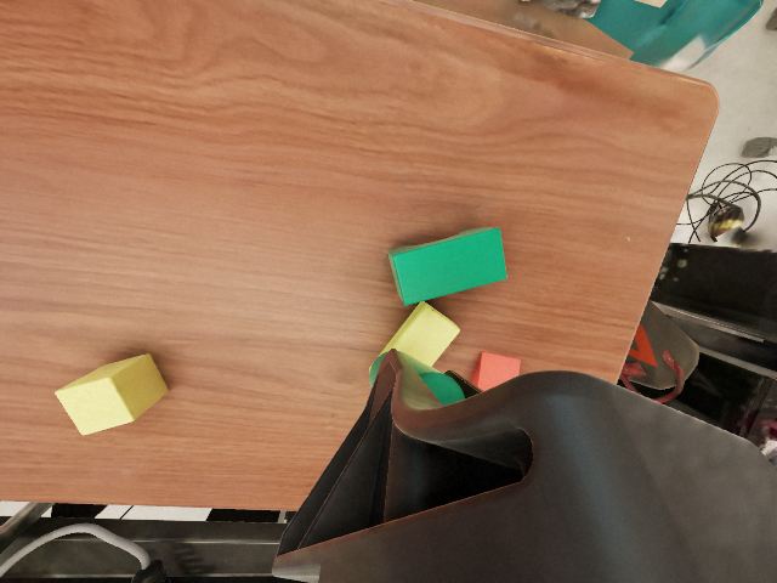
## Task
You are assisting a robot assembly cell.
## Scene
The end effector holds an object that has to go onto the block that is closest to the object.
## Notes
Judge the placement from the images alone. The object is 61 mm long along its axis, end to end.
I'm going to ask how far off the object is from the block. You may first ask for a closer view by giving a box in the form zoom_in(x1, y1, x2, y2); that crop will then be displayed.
zoom_in(260, 250, 480, 470)
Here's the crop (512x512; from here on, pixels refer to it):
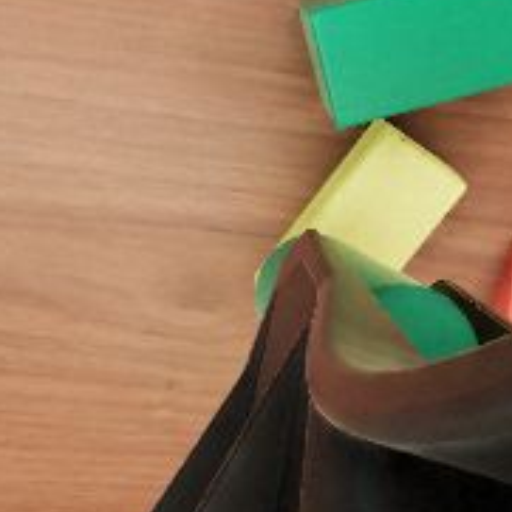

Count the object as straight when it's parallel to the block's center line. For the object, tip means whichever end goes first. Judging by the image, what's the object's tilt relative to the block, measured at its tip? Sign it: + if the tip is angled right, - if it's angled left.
-12.5°

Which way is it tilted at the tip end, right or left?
left

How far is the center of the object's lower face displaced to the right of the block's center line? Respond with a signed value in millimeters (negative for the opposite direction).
-16

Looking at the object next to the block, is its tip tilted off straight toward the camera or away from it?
Its tip is tilted off away from the camera.

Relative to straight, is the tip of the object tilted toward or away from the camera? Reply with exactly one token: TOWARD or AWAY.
AWAY

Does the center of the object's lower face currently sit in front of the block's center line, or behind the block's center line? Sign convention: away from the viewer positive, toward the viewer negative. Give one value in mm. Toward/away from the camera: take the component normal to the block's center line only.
3

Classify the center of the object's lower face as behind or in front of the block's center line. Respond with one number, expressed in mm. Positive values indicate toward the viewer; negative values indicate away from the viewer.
-3

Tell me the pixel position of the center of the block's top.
[361, 245]

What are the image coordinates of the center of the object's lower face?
[310, 291]

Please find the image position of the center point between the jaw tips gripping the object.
[365, 265]

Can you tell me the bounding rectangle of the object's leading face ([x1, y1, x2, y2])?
[253, 233, 365, 349]

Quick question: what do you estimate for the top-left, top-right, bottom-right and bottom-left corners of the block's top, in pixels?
[388, 128], [470, 187], [335, 352], [252, 302]

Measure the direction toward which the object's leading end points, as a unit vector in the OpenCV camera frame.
[-0.23, 0.04, 0.97]

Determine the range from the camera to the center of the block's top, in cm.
17.9 cm

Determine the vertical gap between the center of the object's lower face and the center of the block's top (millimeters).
9 mm

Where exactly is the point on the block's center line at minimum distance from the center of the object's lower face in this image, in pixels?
[367, 261]

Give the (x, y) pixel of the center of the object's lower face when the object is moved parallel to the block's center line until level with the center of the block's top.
[307, 273]
